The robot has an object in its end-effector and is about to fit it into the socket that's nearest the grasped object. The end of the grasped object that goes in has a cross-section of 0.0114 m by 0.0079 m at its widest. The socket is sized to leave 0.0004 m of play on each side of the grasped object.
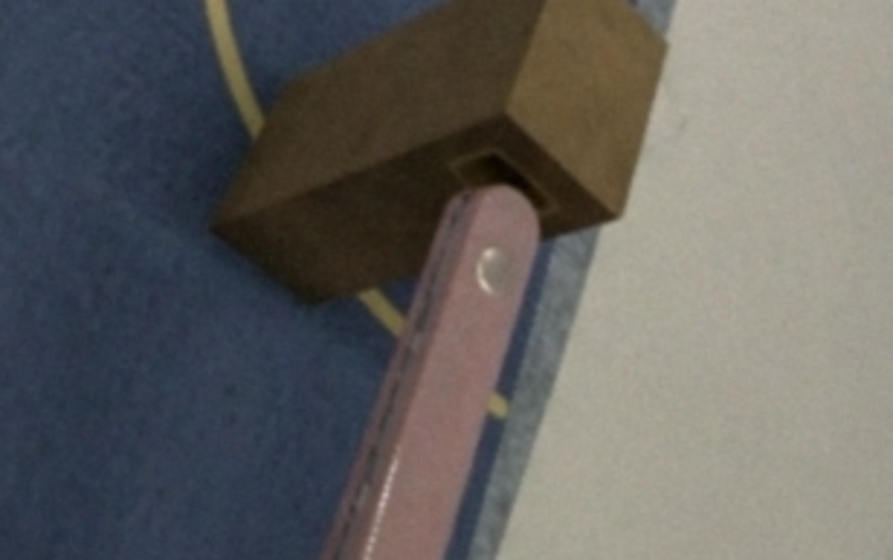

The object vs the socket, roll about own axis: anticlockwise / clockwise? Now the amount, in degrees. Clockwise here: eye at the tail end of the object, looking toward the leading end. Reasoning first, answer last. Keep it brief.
Across its leading end, its midline runs from [481, 178] to [522, 210]
Matched to the socket, that would run from [480, 179] to [523, 210]
So it's rolled about 2° clockwise
Answer: 2 deg clockwise

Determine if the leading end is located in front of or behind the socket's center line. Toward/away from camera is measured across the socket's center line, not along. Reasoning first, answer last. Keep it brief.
Leading end at [502, 194], socket at [503, 186]
Gap along the axis ≈ 4.6 mm
Pushed straight in, it lands at [511, 168]
Its miss has a component of 20.3 px toward the viewer
Scale that way ≈ 4.27 px/mm
Offset = 20.3 / 4.27 = 4.8 mm
Answer: In front

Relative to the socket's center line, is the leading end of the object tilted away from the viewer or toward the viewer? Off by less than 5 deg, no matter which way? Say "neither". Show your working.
Leading end at [502, 194]
30 mm back along its center line: [430, 412]
If it were straight, that would be at [430, 398]
The difference has a component of 16.1 px away from the viewer
At about 3.53 px/mm, that's 16.1 / 3.53 = 4.6 mm
Its tail end leans asin(4.6 / 30) = 9° that way, so its leading end points toward the viewer
Answer: Toward
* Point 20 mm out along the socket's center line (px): [459, 310]
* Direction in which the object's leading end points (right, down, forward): [0.31, -0.82, 0.48]
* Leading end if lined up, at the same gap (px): [494, 213]
